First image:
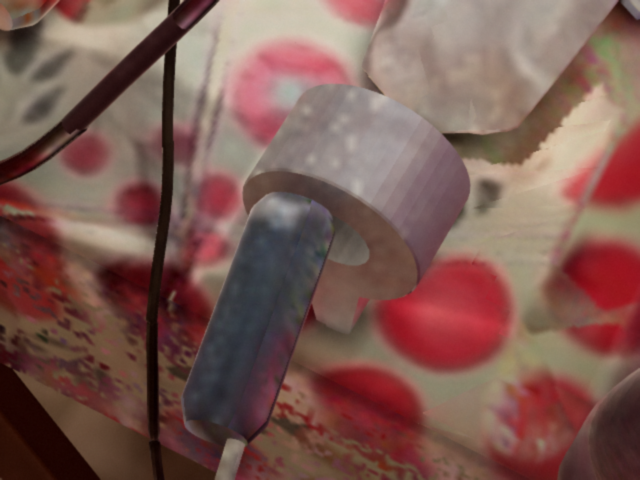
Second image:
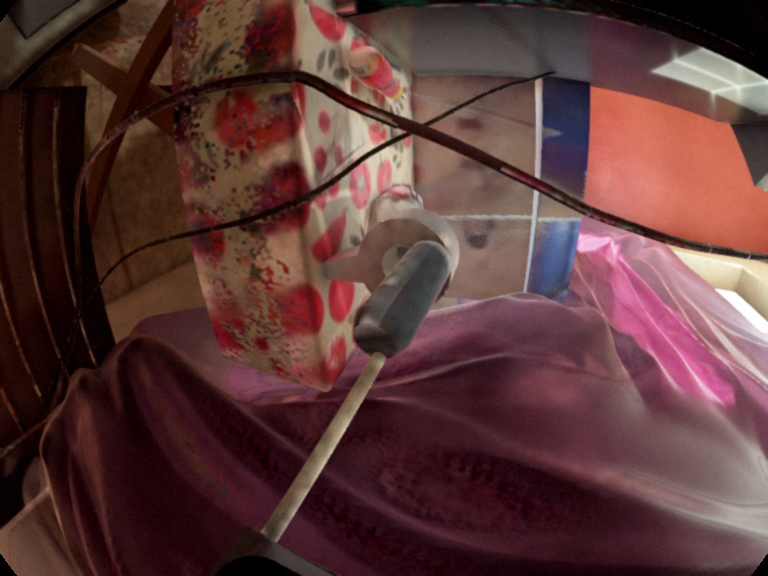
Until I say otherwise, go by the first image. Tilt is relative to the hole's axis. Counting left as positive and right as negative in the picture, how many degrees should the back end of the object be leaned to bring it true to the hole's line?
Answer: 12.1°
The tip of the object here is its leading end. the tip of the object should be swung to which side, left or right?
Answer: right
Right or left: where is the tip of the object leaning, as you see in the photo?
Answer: left
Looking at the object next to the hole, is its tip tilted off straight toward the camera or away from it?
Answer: Its tip is tilted off toward the camera.
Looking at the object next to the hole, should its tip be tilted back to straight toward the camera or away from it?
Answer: Its tip should be tilted back away from the camera.
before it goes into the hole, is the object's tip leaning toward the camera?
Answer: yes
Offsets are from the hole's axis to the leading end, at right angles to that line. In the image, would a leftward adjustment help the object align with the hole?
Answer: No
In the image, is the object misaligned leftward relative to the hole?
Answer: Yes
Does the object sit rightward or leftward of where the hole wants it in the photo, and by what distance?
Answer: Leftward, 10.6 mm
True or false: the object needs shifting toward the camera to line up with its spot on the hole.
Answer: False
